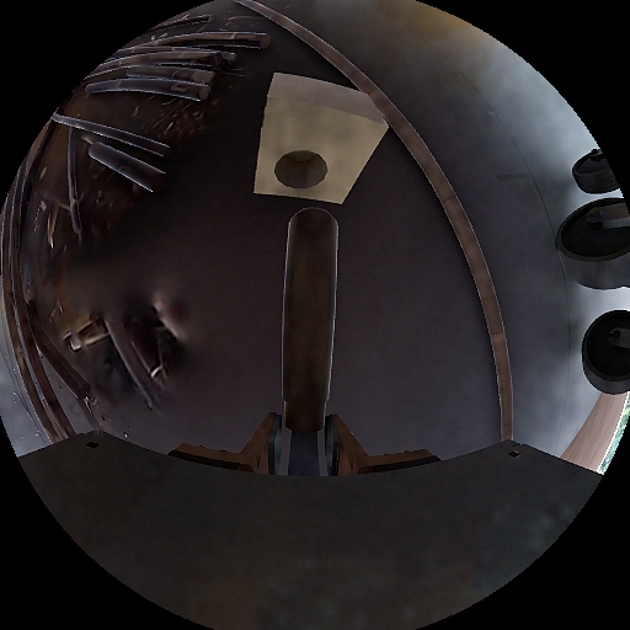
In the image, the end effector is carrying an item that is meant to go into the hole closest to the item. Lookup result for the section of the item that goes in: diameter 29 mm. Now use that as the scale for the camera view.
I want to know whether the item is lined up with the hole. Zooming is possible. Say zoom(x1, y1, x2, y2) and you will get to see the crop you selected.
zoom(170, 70, 460, 360)
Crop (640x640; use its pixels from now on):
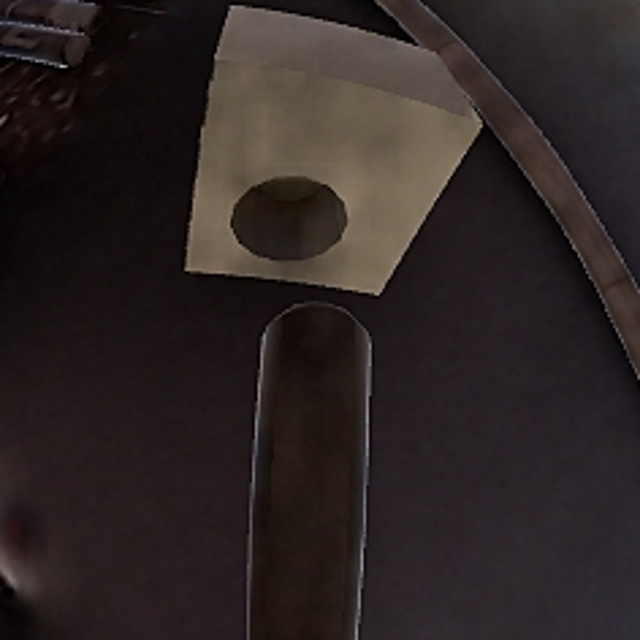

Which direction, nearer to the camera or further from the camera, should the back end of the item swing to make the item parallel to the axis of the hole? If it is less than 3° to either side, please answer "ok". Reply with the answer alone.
Nearer

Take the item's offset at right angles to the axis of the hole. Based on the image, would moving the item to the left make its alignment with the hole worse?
No

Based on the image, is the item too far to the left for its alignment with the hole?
No

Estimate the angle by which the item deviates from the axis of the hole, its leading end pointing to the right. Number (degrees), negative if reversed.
6

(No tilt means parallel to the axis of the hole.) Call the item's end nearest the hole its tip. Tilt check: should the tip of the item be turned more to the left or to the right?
left

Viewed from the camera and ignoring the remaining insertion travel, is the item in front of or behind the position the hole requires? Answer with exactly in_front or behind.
behind
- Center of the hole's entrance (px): (289, 222)
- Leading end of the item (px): (317, 321)
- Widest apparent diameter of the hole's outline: 118 px
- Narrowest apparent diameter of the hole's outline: 84 px
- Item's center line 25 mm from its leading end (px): (313, 404)
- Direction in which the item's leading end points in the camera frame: [0.04, -0.99, 0.12]
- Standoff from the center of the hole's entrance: 25.1 mm
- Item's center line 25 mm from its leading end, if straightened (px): (323, 398)
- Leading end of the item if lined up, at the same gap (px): (291, 283)
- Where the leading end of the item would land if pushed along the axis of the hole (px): (312, 260)
